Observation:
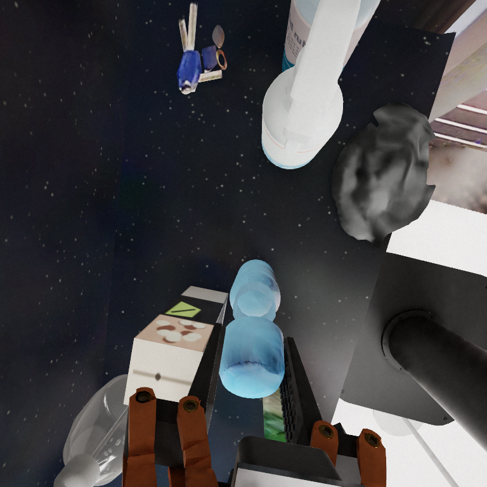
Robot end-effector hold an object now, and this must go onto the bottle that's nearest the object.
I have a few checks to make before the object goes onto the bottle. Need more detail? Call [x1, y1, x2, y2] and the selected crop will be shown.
[180, 280, 320, 420]
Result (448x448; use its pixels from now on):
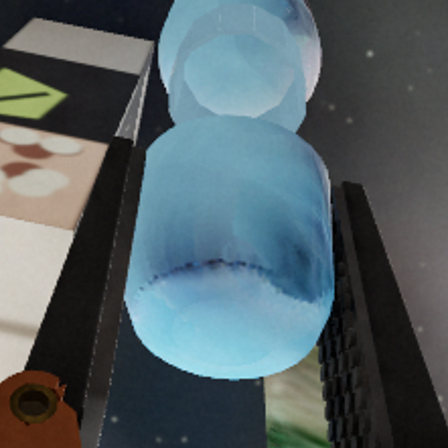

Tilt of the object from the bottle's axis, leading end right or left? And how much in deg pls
right, 1°

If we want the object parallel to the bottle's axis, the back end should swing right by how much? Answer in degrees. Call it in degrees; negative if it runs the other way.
1

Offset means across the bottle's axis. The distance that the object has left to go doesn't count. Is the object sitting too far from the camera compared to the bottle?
Yes

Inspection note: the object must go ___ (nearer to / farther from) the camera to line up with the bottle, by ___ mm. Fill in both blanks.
Nearer to, 9 mm

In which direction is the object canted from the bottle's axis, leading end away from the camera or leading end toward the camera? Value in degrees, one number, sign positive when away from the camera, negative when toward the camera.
-26
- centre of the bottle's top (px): (237,97)
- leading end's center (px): (233,185)
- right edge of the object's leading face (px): (329,193)
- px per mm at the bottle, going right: 4.3
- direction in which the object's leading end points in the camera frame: [0.08, -0.50, 0.86]
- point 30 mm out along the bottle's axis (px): (234,142)
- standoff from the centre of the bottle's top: 31 mm
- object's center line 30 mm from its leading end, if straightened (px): (229,256)
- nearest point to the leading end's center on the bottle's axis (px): (234,143)
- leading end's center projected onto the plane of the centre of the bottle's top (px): (236,133)
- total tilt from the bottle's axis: 26°
